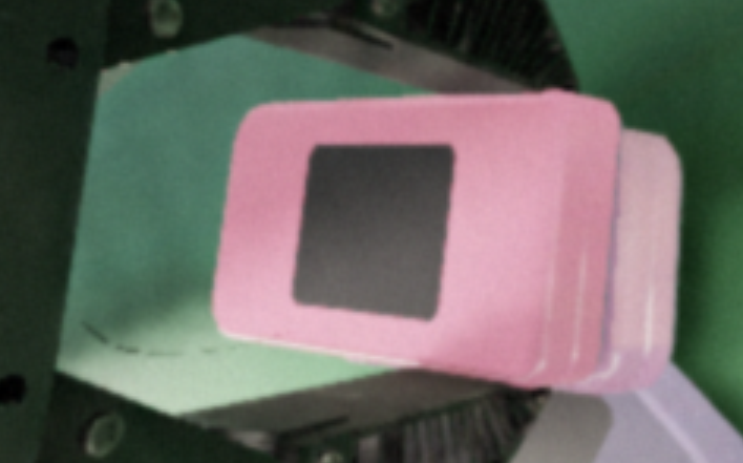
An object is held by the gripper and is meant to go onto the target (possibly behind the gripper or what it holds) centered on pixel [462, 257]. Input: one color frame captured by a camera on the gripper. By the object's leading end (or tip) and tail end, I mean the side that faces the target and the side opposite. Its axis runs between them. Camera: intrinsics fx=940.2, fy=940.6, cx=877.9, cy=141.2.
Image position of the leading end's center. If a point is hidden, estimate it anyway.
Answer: [435, 231]

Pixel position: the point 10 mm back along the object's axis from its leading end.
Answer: [393, 228]

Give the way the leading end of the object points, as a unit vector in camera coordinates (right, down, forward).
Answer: [0.47, 0.13, 0.87]

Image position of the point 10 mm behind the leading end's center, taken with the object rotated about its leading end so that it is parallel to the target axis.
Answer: [390, 228]

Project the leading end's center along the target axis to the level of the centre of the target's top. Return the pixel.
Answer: [472, 233]

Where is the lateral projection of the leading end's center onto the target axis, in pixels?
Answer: [425, 256]

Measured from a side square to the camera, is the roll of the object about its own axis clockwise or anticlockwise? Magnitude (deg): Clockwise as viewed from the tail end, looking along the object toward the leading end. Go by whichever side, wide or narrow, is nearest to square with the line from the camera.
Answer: 0.0 degrees

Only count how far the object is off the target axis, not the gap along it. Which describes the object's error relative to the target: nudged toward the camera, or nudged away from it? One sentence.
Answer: It's nudged toward the camera.

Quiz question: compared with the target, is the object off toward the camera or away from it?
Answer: Toward it

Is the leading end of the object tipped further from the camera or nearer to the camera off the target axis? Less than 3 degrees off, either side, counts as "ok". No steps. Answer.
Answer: Further

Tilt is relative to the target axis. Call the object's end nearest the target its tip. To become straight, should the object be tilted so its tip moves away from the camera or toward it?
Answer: It should be tilted so its tip moves toward the camera.

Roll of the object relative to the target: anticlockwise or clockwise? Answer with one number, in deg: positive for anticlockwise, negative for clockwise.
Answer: -2.4

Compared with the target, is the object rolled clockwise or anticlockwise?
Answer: Clockwise

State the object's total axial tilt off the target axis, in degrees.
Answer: 6.7
